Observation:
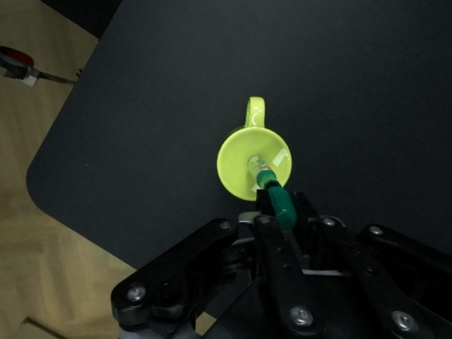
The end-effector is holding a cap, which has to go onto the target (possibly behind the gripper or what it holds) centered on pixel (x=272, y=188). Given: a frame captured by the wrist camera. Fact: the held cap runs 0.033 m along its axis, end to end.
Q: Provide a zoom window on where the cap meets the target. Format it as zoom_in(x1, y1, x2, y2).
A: zoom_in(230, 170, 330, 270)
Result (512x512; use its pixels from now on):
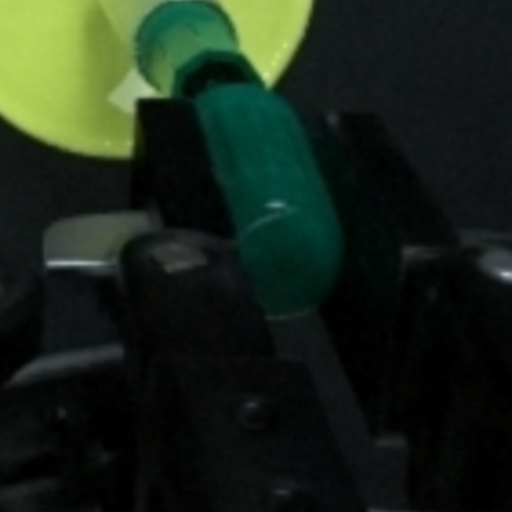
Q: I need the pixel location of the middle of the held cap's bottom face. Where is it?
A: [234, 145]
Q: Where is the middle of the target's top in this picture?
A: [217, 96]
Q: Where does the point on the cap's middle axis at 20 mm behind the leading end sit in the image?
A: [259, 213]
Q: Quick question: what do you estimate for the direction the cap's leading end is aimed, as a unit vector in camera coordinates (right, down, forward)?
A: [0.04, -0.29, 0.96]
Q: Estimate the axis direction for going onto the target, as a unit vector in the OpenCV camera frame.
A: [0.02, -0.17, 0.99]
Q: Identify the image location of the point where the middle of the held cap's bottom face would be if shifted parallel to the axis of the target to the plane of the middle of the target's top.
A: [226, 132]
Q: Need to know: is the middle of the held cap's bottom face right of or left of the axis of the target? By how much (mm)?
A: right, 1.4 mm
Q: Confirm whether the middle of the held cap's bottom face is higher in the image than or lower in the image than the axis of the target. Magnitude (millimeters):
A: lower, 5.0 mm
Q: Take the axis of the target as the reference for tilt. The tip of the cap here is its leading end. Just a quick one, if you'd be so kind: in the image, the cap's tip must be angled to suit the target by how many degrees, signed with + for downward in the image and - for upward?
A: +7°
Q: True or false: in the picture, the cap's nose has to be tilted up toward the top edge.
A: False
